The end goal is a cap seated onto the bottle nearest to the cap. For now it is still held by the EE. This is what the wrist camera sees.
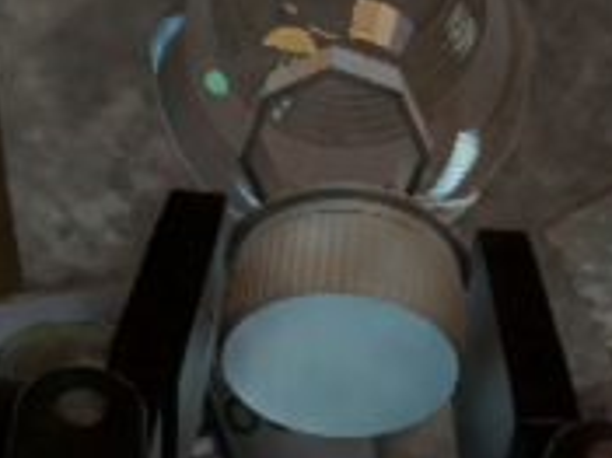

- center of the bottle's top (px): [334, 159]
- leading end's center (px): [346, 272]
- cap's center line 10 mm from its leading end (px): [342, 334]
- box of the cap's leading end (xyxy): [224, 180, 471, 350]
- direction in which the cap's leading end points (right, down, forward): [0.07, -0.54, 0.84]
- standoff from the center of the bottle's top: 8.2 mm
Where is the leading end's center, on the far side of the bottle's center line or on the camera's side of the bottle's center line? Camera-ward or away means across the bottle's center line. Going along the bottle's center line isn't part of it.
far side
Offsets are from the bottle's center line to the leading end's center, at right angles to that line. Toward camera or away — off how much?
11.9 mm away from the camera.
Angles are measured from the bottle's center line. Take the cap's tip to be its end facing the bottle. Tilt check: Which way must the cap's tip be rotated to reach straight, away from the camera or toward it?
The tip must be rotated 21° away from the camera.
